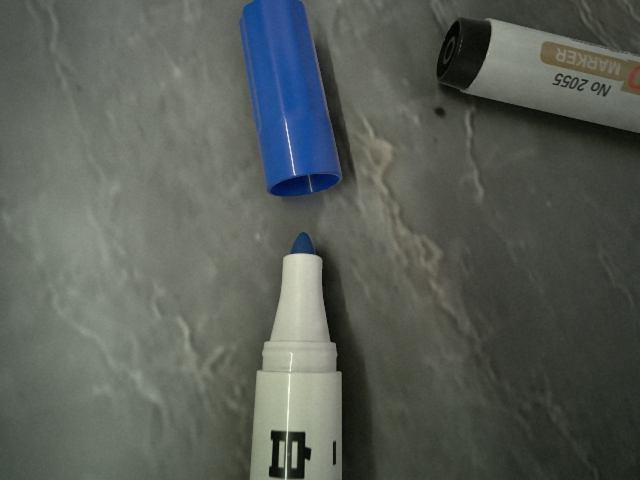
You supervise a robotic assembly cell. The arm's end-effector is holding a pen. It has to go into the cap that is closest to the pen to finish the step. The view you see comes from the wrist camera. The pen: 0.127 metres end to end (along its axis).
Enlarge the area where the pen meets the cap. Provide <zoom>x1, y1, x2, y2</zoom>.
<zoom>150, 130, 410, 390</zoom>
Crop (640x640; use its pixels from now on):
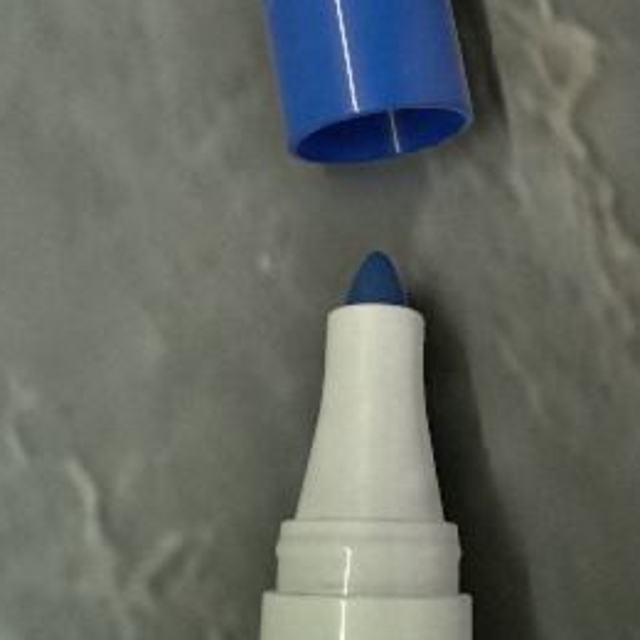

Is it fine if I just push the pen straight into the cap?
Not yet. Swing the pen's back end 11.3 deg to the right and 10.5 deg further from the camera, pivoting on its leading end. Then push it straight in.
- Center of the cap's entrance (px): (381, 137)
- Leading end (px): (377, 251)
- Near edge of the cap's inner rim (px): (377, 113)
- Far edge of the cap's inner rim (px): (383, 157)
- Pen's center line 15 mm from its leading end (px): (371, 458)
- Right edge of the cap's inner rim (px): (462, 122)
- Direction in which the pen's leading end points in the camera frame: [0.02, -0.95, 0.30]
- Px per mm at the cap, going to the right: 13.4
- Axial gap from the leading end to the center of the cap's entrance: 8.5 mm
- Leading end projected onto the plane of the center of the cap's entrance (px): (357, 141)
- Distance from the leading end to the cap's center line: 1.8 mm
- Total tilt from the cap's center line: 15.4 deg
